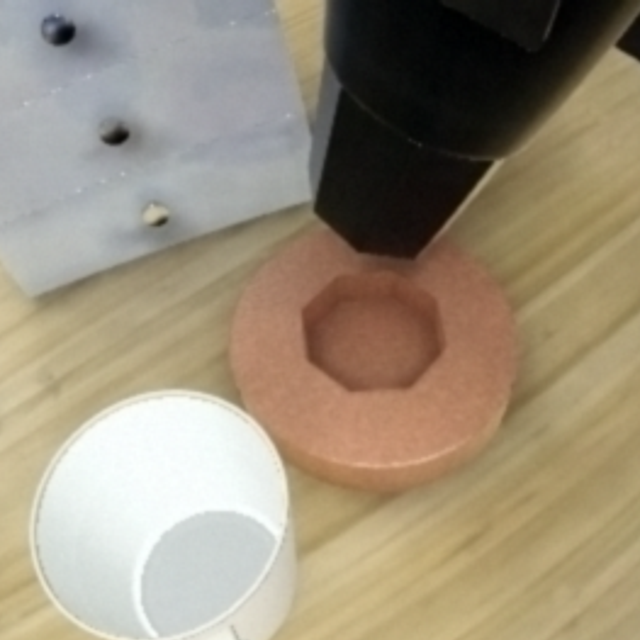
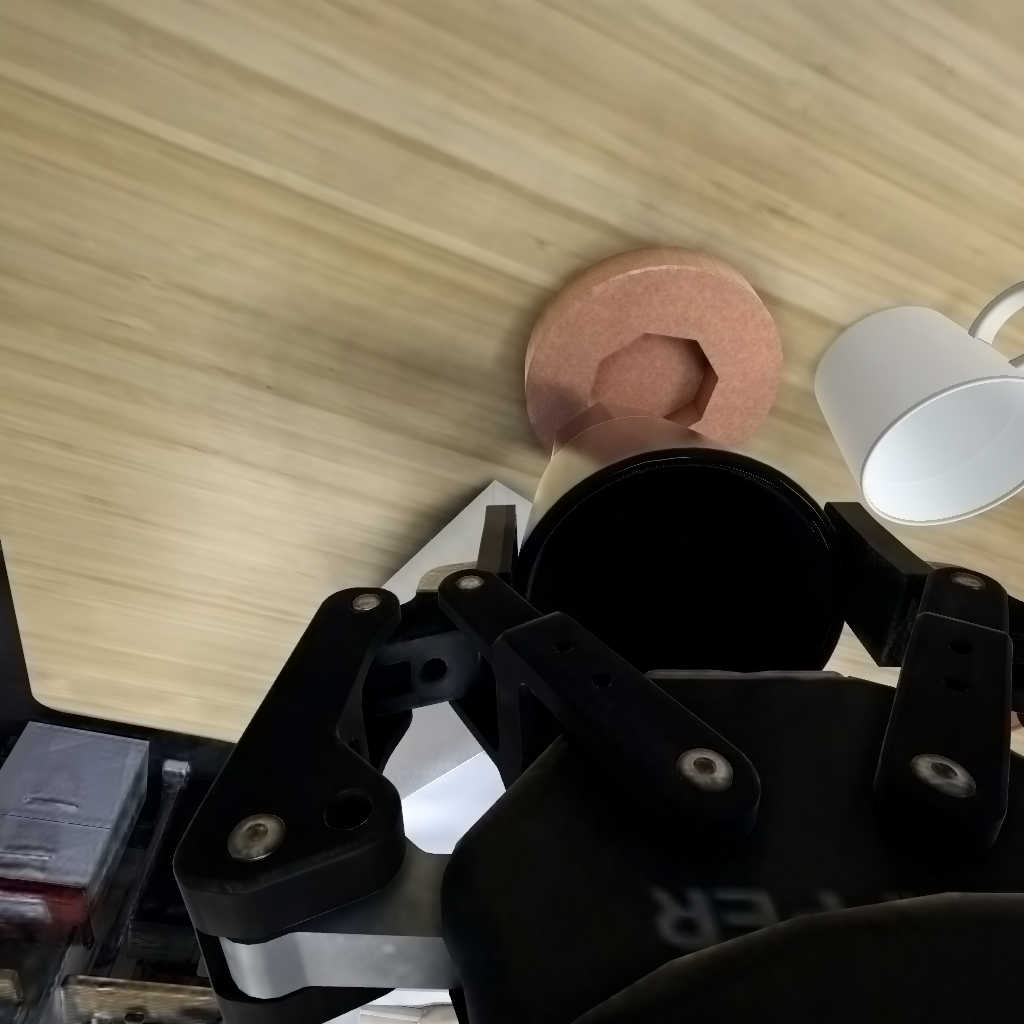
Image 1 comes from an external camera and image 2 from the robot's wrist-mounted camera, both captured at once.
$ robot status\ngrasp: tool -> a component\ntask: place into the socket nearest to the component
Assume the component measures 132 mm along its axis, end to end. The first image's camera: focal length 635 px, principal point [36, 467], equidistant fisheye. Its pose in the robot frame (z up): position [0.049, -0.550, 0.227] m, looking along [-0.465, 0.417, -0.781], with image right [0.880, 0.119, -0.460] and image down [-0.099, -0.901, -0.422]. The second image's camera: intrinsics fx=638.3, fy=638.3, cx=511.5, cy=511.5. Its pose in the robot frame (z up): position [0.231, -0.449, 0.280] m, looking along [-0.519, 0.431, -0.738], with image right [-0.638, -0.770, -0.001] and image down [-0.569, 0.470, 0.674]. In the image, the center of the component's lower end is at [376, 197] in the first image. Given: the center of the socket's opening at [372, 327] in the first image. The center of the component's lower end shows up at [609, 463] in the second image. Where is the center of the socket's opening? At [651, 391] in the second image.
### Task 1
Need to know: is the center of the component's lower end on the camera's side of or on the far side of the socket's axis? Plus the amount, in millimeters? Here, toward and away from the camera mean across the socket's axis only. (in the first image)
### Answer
Far side, 24.2 mm
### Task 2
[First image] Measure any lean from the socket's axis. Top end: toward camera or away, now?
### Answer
toward
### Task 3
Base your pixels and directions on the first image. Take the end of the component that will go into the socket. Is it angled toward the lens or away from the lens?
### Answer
Away from the lens
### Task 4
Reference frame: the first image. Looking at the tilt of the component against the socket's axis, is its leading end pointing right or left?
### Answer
Left
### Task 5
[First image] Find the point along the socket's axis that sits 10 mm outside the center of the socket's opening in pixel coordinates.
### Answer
[371, 311]
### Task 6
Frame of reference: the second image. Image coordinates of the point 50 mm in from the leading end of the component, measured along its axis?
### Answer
[626, 501]
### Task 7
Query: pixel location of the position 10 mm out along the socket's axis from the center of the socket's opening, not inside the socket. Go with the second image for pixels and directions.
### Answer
[655, 403]
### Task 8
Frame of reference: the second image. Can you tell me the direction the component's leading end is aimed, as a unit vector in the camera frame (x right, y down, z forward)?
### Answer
[0.03, -0.33, 0.94]
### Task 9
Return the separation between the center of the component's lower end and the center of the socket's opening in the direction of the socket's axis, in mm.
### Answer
44.5 mm
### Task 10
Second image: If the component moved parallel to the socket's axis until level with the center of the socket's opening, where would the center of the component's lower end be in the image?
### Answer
[599, 405]
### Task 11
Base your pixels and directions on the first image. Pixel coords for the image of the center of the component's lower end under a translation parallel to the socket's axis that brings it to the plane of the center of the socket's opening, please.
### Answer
[384, 279]
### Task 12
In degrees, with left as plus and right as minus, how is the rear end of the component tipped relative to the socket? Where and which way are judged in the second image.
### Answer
-6°
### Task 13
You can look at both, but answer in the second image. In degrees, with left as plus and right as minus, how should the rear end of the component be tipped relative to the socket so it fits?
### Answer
+6°
